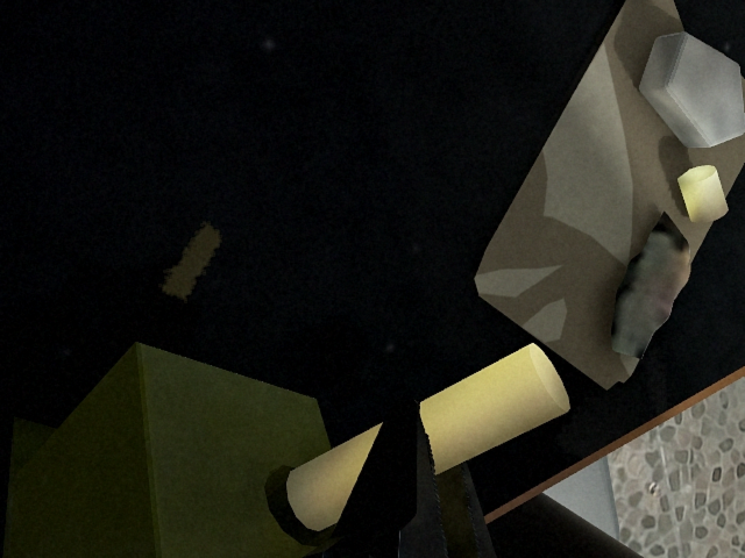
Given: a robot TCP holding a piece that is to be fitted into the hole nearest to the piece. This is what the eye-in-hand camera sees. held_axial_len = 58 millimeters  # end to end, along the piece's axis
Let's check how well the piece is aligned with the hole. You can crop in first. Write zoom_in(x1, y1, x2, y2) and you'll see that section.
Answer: zoom_in(150, 198, 510, 558)
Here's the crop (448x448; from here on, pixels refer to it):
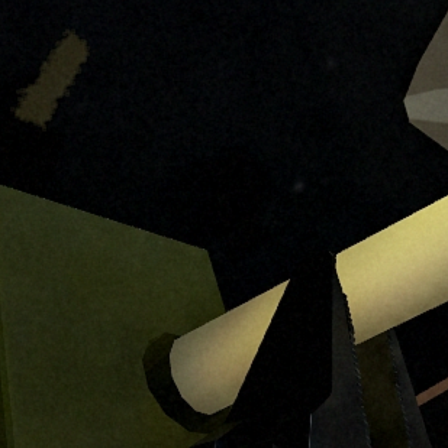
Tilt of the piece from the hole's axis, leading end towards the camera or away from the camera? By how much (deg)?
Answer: Towards, 1 degree
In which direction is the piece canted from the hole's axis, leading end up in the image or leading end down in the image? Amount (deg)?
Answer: Up, 11 degrees
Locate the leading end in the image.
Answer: (197, 374)
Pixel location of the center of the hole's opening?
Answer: (187, 381)
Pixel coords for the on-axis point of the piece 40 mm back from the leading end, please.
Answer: (394, 274)
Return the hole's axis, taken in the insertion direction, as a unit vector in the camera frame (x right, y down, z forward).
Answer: [-0.67, 0.64, 0.37]
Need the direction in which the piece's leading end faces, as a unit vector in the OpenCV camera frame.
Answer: [-0.79, 0.49, 0.37]
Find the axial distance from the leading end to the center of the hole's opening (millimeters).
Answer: 2.8 mm
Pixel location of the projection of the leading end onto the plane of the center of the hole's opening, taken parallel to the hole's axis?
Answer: (186, 382)
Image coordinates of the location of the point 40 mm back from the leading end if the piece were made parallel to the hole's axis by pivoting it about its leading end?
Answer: (363, 235)
